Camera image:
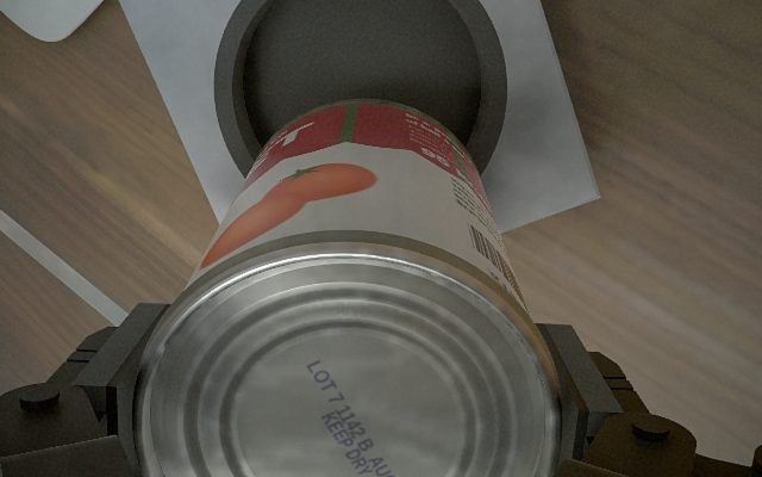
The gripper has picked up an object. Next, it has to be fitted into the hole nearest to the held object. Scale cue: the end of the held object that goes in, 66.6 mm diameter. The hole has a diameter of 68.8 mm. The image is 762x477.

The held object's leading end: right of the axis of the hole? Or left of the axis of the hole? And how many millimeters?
Right, 1 mm
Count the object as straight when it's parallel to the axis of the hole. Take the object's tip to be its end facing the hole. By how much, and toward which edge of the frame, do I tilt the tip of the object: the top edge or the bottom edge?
4.8° toward the bottom edge
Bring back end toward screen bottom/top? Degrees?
Toward screen top, 4.8°
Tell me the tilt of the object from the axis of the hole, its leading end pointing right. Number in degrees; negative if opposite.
0.2
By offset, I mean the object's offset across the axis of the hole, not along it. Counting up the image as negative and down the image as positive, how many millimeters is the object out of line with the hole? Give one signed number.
+32 mm
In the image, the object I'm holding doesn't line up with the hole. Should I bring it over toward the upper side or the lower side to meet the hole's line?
upper
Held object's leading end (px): (364, 220)
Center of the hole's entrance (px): (360, 97)
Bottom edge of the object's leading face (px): (365, 330)
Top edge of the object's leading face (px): (363, 97)
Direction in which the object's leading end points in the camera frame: [0.01, -0.36, 0.93]
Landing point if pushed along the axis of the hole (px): (365, 215)
